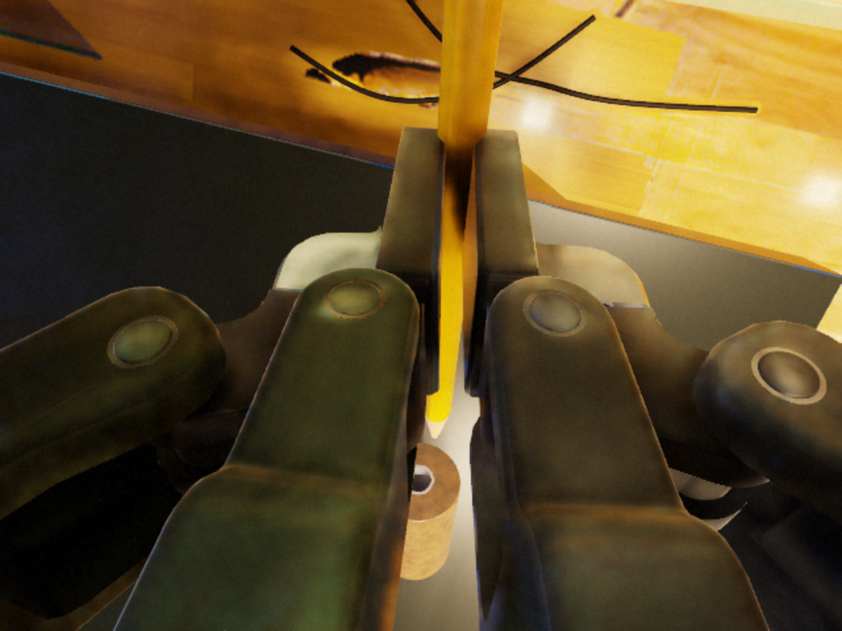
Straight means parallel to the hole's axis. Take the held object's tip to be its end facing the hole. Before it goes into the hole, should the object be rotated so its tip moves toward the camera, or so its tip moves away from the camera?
It should be rotated so its tip moves toward the camera.
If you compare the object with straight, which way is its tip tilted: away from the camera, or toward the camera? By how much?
Away from the camera, 5 degrees
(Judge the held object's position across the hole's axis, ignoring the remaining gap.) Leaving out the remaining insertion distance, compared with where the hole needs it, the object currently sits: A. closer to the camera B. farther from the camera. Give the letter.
B
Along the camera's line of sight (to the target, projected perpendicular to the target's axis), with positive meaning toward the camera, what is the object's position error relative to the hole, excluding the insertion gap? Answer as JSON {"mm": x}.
{"mm": -8.2}
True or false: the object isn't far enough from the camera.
False
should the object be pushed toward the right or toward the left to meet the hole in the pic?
toward the left
